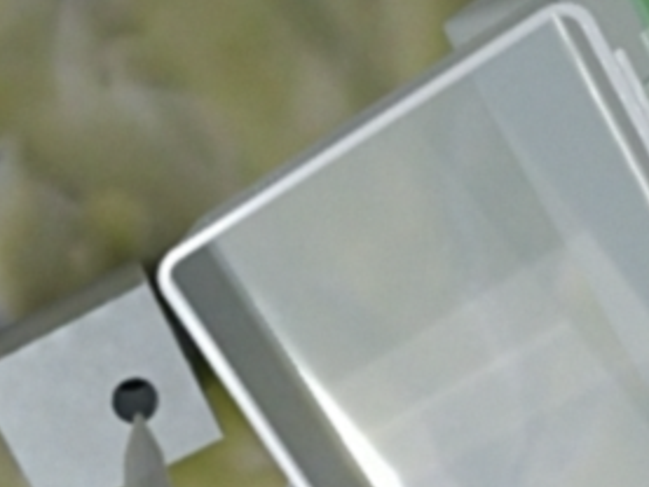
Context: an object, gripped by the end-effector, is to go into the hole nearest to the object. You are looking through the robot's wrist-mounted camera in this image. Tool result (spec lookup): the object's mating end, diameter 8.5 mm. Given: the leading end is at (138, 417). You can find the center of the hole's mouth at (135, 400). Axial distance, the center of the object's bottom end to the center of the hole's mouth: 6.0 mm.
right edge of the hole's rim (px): (159, 400)
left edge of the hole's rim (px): (111, 401)
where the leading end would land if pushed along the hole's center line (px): (137, 411)
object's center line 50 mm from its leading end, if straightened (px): (148, 474)
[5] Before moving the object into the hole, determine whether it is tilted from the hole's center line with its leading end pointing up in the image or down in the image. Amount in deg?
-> up, 1 deg
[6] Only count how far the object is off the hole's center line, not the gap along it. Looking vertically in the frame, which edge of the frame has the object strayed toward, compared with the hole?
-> The bottom edge
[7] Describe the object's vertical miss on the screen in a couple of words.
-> Too far down
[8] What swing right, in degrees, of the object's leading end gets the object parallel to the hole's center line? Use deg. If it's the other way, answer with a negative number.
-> -1
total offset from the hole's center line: 2.7 mm
